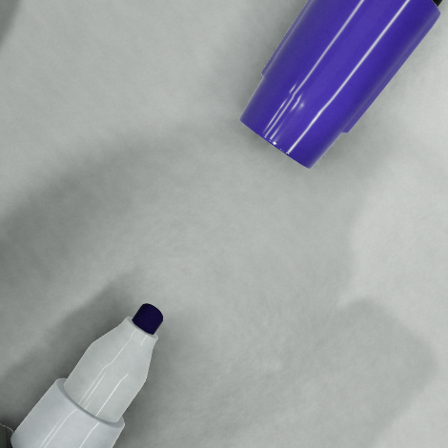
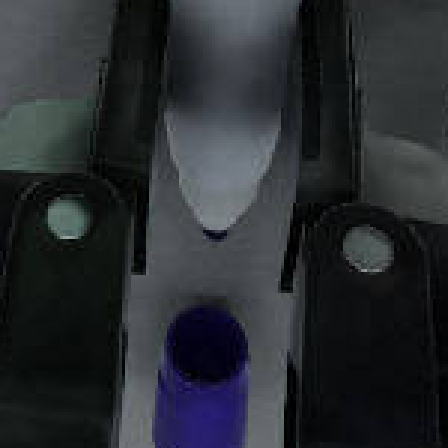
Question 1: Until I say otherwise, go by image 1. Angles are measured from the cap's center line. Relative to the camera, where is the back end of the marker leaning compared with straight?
Toward the camera
